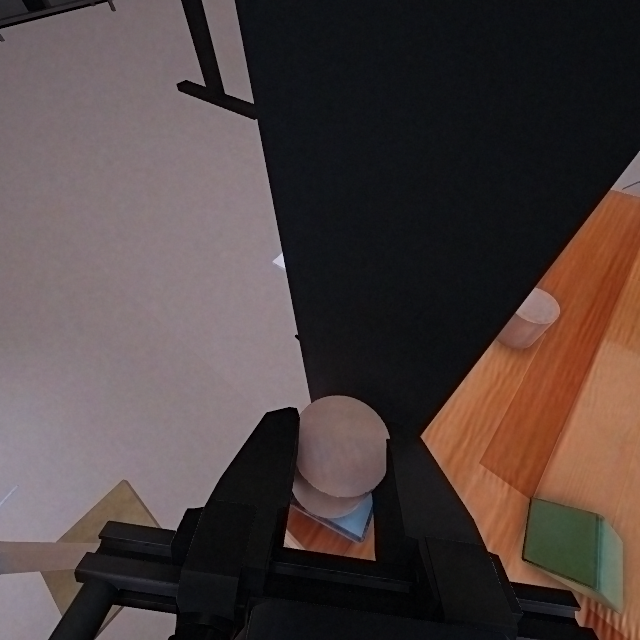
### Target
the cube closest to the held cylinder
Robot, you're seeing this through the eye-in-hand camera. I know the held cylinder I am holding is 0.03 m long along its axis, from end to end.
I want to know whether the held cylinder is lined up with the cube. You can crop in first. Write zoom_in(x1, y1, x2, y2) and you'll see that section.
zoom_in(190, 360, 420, 590)
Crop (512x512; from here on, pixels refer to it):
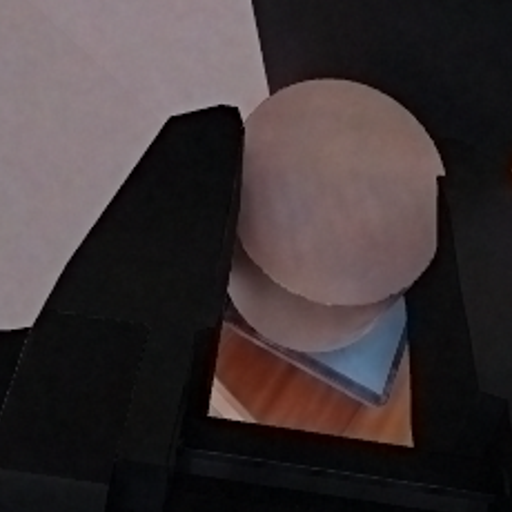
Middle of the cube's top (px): (334, 268)
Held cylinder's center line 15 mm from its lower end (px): (322, 217)
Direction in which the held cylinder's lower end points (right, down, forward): [-0.10, 0.65, 0.76]
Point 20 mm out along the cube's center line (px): (335, 246)
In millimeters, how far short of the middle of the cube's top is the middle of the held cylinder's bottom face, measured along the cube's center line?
Can't tell exactly from nearly end-on: probably 7 to 22 mm. A side view would settle it.
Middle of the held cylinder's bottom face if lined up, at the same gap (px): (334, 257)
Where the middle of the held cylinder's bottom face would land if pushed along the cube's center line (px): (311, 258)
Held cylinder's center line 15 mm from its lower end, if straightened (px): (308, 228)
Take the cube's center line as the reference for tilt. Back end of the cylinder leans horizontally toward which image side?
Right
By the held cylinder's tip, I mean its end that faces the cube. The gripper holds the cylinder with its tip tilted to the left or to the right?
The tip is tilted to the left.
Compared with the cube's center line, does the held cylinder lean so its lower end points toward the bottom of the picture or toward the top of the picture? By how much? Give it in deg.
6° down
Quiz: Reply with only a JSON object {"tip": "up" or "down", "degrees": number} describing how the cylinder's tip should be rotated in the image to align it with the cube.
{"tip": "up", "degrees": 6}
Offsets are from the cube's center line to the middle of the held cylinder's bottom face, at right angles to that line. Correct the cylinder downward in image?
Yes
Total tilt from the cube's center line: 10°
